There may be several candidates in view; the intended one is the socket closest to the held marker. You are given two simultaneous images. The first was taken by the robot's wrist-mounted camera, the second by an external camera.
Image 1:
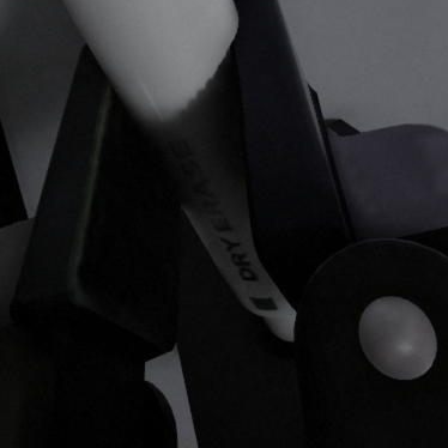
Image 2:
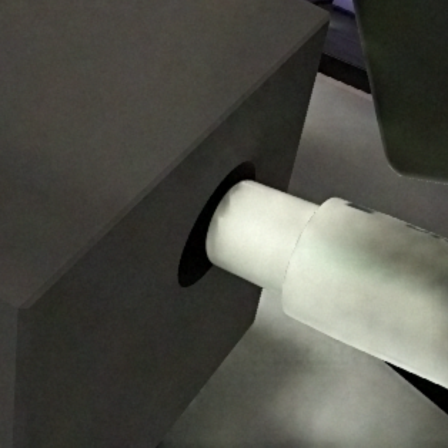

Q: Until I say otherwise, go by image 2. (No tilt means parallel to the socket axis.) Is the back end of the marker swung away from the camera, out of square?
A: No
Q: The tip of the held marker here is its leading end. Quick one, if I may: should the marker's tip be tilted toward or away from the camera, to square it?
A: Toward
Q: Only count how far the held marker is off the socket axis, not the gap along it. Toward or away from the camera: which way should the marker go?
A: Away from the camera
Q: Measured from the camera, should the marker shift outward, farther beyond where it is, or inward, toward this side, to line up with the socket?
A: Outward
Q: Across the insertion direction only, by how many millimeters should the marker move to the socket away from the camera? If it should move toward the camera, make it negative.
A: +1 mm
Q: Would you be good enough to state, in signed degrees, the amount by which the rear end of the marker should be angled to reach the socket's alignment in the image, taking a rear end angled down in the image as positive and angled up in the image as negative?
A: +5°
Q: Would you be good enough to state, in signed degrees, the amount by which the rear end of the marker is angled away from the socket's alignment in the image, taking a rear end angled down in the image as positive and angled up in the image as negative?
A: -5°
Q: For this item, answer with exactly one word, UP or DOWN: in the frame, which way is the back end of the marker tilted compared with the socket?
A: UP
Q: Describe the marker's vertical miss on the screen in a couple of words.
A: Too far up
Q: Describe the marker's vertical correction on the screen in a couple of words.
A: Move it down
